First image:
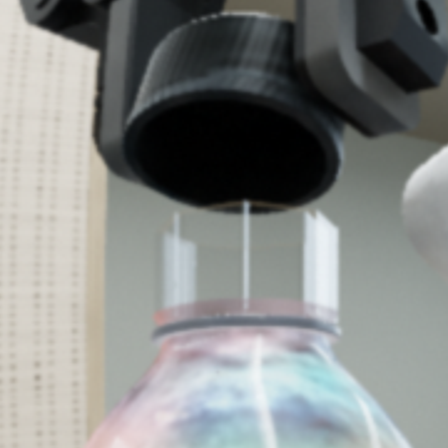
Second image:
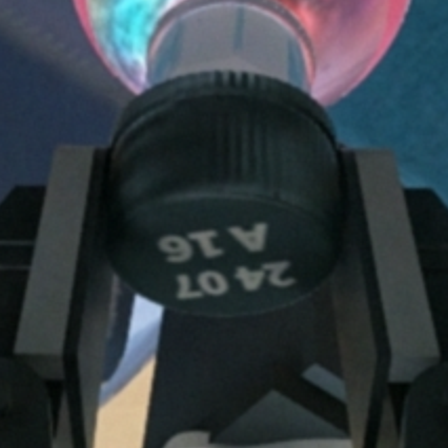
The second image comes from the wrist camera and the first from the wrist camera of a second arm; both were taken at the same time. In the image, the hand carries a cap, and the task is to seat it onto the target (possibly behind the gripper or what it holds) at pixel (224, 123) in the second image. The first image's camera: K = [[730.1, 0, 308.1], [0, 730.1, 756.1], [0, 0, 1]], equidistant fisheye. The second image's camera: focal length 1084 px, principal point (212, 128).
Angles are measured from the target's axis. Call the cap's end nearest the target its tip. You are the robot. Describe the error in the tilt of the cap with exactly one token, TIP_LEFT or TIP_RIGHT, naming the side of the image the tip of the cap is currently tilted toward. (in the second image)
TIP_LEFT
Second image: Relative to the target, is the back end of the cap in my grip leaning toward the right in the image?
Yes
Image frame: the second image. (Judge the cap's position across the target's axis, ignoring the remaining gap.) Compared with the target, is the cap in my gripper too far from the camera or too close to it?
It's too close to the camera.
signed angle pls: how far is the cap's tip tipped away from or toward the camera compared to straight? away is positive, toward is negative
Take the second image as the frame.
-17°
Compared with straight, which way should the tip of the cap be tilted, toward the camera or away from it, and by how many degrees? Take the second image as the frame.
Away from the camera, 17°
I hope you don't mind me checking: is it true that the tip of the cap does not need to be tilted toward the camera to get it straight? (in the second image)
Yes
